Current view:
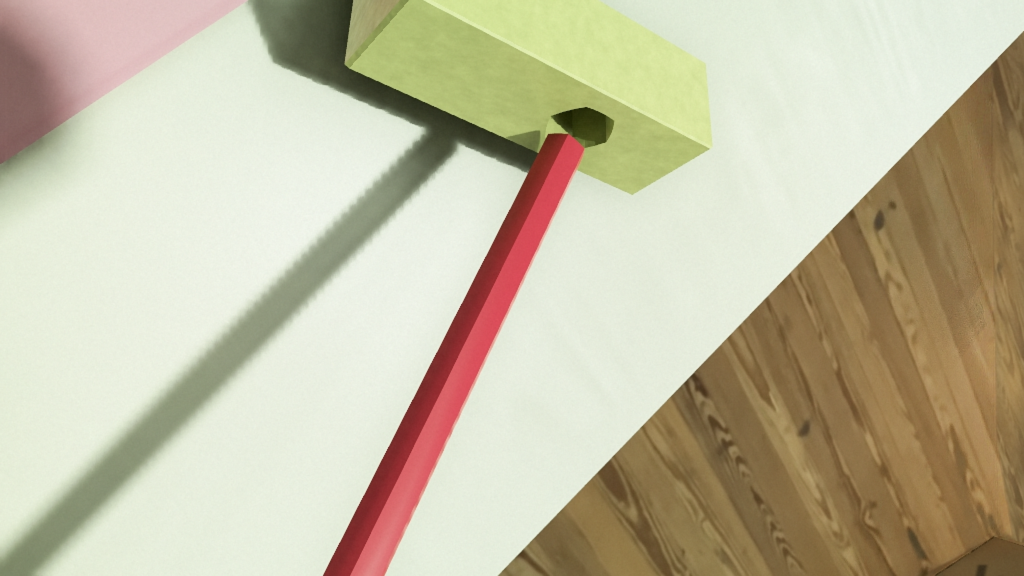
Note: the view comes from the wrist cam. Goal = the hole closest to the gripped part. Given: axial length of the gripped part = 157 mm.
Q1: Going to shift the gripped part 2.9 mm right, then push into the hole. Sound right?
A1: No. Swing the gripped part's rear end 20° right and 8° away from the camera, pivoting on its leading end. Then make that move, and push it straight in.
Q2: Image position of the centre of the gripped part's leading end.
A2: (564, 148)
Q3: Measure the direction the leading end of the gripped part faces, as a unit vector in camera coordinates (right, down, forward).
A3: [0.38, -0.79, 0.49]
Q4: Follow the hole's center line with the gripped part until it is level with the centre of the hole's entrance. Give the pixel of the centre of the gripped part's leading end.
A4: (564, 134)
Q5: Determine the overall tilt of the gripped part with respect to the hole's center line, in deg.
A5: 22°
